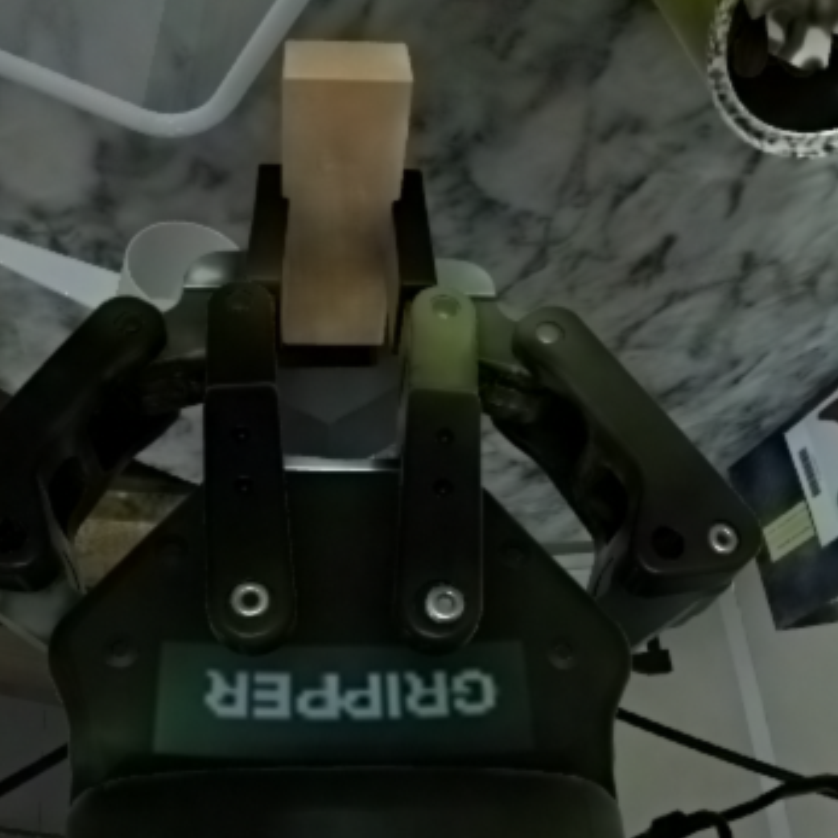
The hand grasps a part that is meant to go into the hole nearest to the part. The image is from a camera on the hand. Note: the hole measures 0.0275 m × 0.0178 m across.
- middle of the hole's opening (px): [324, 339]
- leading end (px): [332, 323]
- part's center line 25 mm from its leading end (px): [336, 250]
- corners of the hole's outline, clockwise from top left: [272, 314], [373, 312], [378, 366], [272, 368]
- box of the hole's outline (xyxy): [272, 312, 378, 368]
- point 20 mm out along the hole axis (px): [325, 292]
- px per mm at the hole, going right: 3.8
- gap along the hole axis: 11.2 mm
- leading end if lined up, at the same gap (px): [324, 314]
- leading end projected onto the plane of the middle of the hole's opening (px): [331, 348]
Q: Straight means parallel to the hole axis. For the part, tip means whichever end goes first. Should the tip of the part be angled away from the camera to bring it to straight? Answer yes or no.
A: yes
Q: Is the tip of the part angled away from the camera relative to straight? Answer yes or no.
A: no
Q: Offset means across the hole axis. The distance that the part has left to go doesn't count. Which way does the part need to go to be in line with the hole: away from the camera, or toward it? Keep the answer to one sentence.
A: It needs to go away from the camera.
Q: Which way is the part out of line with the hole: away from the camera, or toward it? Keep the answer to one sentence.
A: It is out of line toward the camera.
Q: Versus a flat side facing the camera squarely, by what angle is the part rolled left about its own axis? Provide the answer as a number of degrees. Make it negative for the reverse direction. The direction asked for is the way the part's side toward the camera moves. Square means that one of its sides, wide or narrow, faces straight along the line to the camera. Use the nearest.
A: -3.4
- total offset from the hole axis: 3.6 mm
